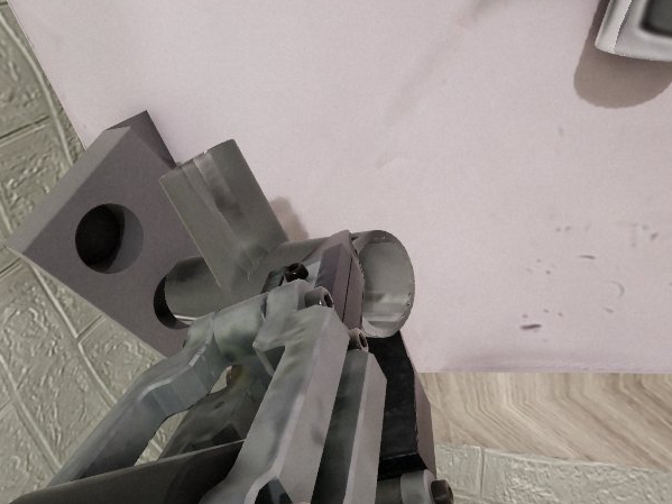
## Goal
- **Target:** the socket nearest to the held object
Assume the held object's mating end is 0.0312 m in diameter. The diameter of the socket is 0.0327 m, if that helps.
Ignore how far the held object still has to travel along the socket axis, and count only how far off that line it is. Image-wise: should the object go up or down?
Down
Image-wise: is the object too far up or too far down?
Too far up
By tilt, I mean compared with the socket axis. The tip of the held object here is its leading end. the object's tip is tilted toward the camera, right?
no
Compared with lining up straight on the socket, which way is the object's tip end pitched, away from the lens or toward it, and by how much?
Away from the lens, 5°
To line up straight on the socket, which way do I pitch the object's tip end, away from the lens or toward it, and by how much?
Toward the lens, 5°
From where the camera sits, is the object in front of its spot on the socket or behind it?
in front
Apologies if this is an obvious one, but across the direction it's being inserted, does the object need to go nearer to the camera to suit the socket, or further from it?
further
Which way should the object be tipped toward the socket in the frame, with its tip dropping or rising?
rising
